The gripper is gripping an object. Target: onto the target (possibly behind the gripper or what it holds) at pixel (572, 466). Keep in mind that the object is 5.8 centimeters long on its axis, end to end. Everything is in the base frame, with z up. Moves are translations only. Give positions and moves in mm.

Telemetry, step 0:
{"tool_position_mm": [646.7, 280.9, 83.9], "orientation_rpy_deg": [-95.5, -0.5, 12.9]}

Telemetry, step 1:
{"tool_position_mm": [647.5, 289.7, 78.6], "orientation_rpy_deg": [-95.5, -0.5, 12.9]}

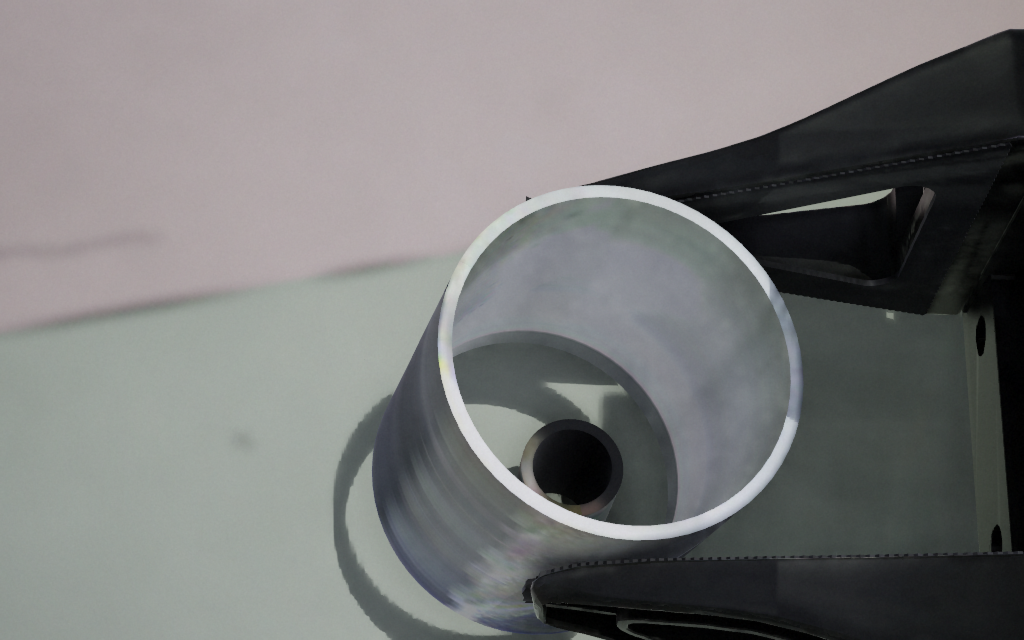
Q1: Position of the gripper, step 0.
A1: [646.7, 280.9, 83.9]

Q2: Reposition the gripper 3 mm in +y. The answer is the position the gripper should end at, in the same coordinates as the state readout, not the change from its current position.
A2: [647.5, 292.7, 78.6]
